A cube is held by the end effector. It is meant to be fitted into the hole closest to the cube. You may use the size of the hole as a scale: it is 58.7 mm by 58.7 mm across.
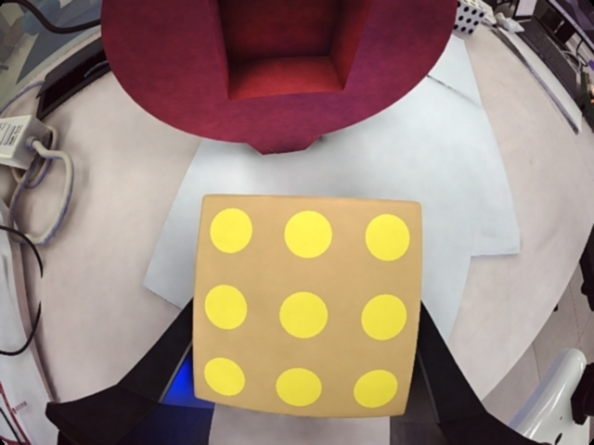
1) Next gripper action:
Swing the cube's rear end 13° right and 2° toward the camera, pivoting on its leading end. Roll it 9° clockwise, as seen from its rear end. Move the cube 5.8 mm right and 18.7 mm toward the camera. Then push it straight in.
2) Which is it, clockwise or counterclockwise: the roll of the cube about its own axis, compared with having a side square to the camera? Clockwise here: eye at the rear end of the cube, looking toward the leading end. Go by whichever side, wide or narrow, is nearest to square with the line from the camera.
counterclockwise
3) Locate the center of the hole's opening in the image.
(290, 47)
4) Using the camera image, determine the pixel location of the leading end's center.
(313, 217)
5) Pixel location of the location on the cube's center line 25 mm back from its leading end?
(309, 288)
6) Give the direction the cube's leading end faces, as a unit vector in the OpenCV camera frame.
[0.06, -0.98, 0.17]
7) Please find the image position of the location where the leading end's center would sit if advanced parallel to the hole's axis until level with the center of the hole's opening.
(284, 80)
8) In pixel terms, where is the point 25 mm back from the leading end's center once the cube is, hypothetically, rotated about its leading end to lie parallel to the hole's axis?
(326, 288)
